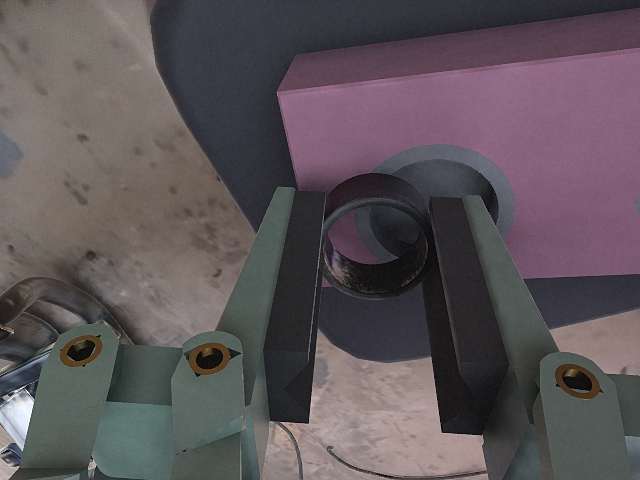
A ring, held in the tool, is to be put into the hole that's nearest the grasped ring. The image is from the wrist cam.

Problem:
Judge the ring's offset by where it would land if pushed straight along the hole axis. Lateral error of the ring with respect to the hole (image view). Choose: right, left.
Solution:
Left
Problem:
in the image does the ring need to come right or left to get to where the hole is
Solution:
right
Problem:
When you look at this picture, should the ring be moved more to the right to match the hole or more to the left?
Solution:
right
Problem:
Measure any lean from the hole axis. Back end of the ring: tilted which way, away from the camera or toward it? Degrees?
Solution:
Toward the camera, 7°
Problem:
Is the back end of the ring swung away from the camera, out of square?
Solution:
No
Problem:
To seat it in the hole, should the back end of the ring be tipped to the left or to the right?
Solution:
left
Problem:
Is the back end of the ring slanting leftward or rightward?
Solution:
It slants rightward.
